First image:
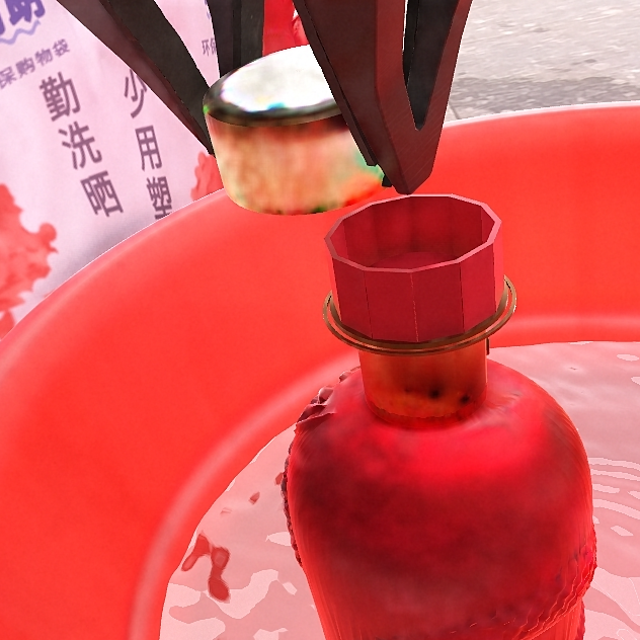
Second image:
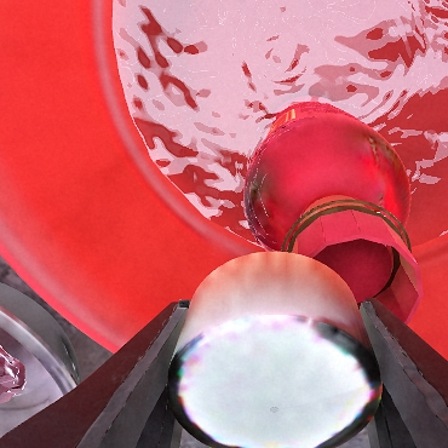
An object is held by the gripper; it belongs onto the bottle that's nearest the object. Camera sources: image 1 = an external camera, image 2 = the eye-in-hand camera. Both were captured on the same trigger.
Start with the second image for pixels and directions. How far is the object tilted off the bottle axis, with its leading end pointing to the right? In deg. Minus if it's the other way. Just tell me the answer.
-1.0
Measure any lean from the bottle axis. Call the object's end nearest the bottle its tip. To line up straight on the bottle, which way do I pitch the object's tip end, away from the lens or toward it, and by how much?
Away from the lens, 4.5°
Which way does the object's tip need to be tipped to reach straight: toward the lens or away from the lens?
Away from the lens, by 4.5°.
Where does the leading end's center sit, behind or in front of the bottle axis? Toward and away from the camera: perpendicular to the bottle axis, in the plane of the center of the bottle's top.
in front
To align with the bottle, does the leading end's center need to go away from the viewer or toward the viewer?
away
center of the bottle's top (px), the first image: (410, 229)
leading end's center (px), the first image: (316, 168)
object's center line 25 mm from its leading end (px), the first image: (299, 68)
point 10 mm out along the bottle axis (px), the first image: (407, 190)
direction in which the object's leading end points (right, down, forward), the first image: [0.21, 0.79, 0.57]
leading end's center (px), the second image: (273, 320)
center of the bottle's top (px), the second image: (356, 294)
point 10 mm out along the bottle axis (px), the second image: (363, 316)
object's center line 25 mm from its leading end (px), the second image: (273, 410)
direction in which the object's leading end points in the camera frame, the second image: [0.00, -0.40, 0.92]
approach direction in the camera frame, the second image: [0.03, -0.33, 0.94]
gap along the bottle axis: 0.013 m
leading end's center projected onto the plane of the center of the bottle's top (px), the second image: (274, 292)
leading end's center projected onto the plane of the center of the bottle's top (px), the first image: (323, 215)
